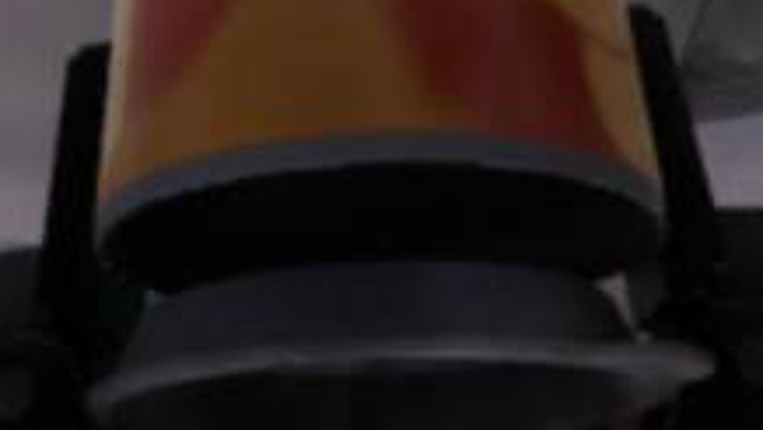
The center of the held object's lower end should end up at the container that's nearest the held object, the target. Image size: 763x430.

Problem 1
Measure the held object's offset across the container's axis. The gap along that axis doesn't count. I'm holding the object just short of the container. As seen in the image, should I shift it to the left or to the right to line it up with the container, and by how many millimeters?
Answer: To the right, 1 mm
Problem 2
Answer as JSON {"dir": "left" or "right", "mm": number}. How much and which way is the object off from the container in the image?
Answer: {"dir": "left", "mm": 1}
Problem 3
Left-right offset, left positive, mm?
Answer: 1 mm
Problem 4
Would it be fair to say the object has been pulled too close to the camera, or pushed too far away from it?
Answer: pushed
